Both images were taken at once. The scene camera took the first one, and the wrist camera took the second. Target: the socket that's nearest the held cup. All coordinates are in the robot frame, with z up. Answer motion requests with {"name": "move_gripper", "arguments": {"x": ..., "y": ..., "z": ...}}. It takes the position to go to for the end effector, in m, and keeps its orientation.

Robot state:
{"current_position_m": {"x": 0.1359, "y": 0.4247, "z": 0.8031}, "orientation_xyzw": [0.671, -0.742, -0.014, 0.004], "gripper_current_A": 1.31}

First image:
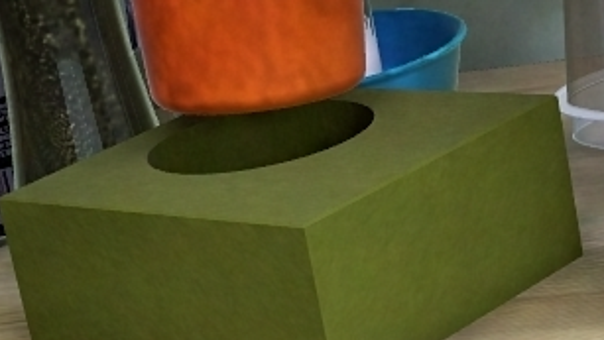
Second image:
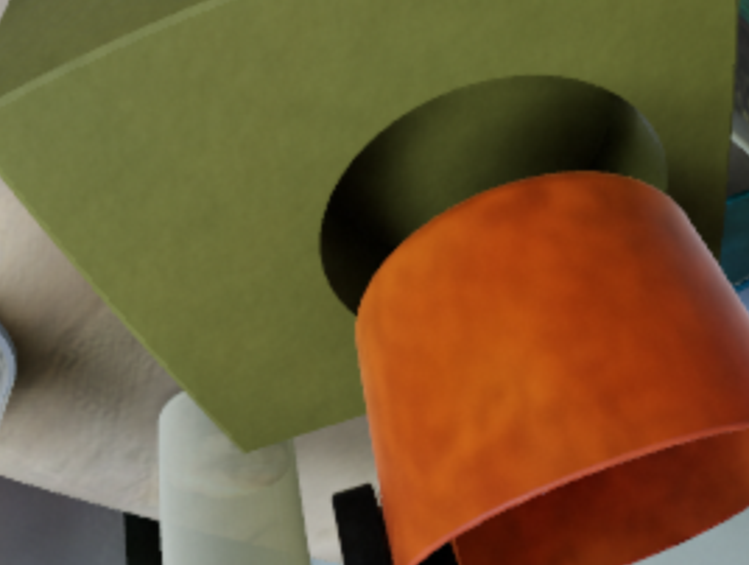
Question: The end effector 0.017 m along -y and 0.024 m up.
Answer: {"name": "move_gripper", "arguments": {"x": 0.1359, "y": 0.4077, "z": 0.8271}}
